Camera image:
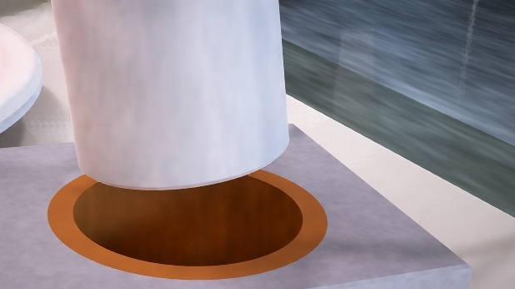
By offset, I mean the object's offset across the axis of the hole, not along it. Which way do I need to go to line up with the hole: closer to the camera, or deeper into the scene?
Closer to the camera.
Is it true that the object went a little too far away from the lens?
Yes
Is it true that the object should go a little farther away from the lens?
No
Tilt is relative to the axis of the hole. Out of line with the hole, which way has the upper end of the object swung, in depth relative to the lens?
Away from the lens
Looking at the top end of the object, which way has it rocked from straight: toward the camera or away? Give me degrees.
Away from the camera, 3.1°
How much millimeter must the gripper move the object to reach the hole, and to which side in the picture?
1 mm to the right
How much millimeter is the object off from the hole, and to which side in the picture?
1 mm to the left
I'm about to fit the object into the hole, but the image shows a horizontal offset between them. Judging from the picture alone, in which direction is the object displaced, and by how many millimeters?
Left, 1 mm.
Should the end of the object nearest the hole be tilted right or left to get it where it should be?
left
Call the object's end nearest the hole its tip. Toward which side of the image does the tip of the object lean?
Right
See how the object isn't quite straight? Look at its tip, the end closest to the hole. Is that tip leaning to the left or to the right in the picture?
Right
